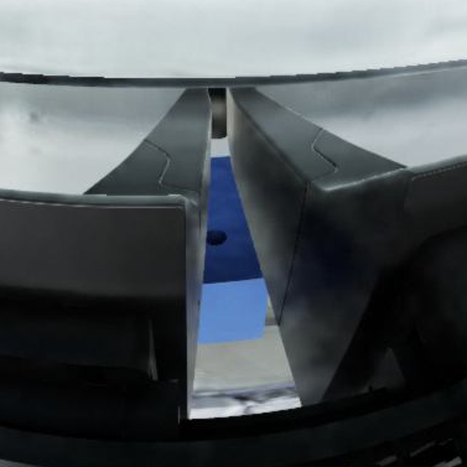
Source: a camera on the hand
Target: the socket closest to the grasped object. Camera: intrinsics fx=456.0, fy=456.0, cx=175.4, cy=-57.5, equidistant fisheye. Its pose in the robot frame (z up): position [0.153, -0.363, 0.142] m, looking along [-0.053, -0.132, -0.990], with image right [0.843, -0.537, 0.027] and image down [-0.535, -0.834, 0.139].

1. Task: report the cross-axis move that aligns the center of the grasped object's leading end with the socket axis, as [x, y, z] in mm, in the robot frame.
[-0.1, 0.1, -4.8]
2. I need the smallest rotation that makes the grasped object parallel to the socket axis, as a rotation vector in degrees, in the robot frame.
[13, -8, 1]
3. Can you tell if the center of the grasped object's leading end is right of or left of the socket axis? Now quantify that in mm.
Right, 0.6 mm
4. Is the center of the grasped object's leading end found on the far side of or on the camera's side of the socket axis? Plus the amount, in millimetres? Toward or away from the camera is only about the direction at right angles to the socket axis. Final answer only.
Camera's side, 4.8 mm
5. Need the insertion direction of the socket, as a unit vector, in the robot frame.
[-0.50, -0.87, 0.00]
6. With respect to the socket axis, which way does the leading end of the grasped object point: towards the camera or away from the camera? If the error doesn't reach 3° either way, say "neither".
Towards
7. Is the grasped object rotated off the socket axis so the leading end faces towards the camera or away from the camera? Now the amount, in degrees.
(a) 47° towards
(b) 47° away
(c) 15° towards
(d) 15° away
c
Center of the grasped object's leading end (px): [216, 136]
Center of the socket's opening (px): [214, 237]
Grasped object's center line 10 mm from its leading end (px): [216, 96]
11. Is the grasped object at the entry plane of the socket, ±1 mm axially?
No
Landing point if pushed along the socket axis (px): [217, 248]
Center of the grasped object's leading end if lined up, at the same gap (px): [214, 126]
